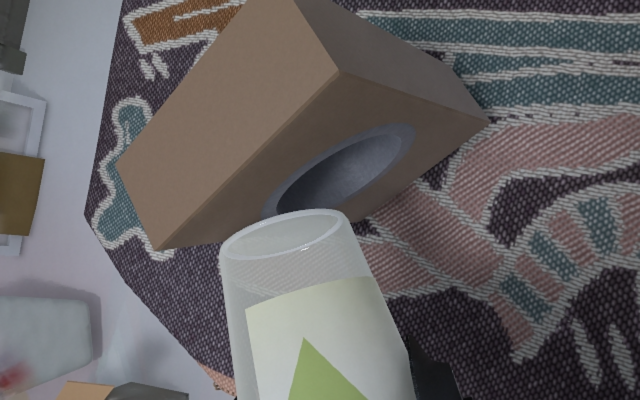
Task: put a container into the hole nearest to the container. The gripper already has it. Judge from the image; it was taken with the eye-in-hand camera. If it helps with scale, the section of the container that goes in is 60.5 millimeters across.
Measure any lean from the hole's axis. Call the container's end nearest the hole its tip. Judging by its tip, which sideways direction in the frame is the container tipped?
Right

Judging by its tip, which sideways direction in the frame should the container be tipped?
Left

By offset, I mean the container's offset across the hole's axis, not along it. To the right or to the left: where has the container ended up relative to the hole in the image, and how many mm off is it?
To the left, 33.3 mm

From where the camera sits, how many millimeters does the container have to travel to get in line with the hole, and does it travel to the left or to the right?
33.3 mm, to the right

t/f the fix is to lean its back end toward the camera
false
